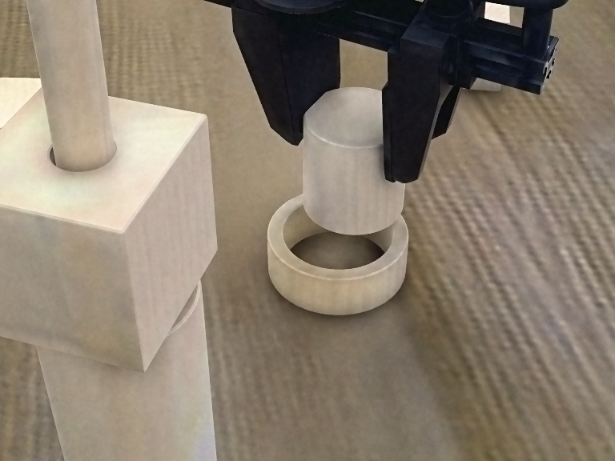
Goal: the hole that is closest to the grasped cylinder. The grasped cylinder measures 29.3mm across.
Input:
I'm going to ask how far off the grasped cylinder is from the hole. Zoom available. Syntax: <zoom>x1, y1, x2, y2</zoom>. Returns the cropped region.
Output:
<zoom>240, 20, 510, 290</zoom>
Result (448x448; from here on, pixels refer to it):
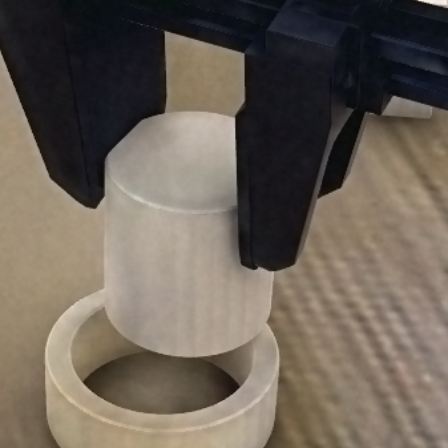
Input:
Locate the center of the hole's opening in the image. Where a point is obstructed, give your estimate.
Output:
(162, 349)
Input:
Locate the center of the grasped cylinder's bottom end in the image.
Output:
(187, 302)
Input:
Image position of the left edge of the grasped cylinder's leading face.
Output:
(104, 299)
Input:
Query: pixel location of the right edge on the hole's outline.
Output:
(254, 352)
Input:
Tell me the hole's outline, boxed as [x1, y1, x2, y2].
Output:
[70, 292, 254, 412]
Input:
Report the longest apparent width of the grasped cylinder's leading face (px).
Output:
166 px
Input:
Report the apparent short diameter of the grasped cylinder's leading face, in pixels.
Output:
106 px
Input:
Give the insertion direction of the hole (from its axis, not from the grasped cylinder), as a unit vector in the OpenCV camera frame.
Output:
[0.00, 0.76, 0.65]
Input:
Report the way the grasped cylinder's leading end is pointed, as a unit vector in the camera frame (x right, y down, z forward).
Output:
[-0.01, 0.75, 0.66]
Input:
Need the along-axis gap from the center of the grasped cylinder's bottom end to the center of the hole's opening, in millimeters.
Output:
8.5 mm
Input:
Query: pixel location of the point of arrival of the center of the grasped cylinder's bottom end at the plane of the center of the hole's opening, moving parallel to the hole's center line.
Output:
(185, 339)
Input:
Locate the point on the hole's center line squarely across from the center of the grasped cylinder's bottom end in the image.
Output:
(163, 313)
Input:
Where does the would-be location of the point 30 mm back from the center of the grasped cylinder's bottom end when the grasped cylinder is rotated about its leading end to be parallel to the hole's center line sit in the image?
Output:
(193, 161)
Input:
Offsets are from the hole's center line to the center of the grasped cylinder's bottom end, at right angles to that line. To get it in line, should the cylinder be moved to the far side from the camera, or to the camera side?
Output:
To the camera side, 3.0 mm.
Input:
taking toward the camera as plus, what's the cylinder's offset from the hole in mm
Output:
-3.0 mm
